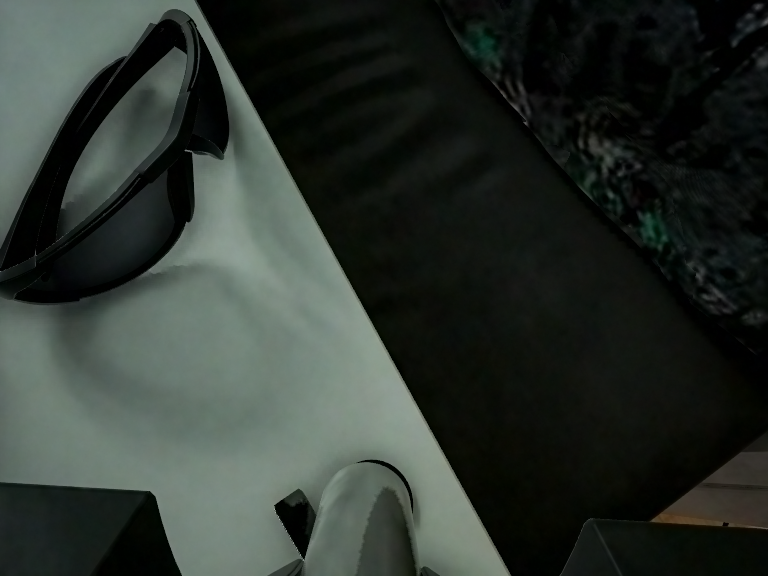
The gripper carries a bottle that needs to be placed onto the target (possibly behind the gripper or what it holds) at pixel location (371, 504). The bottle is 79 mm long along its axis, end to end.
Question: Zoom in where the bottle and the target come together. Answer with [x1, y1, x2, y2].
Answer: [260, 376, 460, 576]
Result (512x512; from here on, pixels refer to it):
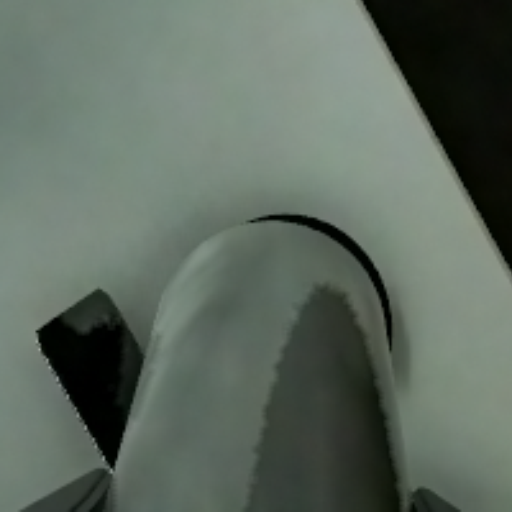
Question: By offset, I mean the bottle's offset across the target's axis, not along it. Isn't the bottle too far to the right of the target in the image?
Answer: No
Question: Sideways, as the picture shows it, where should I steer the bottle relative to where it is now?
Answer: Further right
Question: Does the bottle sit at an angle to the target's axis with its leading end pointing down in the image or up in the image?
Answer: Up
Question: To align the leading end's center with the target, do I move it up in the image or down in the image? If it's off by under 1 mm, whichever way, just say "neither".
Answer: neither
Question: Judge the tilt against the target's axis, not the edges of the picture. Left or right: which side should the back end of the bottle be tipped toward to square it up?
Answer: Right
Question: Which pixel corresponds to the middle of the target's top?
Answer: x=286, y=330
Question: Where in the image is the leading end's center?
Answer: x=270, y=336
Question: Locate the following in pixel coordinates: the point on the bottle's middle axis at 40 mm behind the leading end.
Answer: x=261, y=489
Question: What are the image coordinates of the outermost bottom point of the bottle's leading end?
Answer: x=269, y=453
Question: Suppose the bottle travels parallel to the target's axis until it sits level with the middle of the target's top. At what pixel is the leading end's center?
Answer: x=254, y=330
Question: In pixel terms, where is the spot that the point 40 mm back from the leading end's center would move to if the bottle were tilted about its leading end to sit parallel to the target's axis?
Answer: x=335, y=364
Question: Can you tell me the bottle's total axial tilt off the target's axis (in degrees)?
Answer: 22 deg
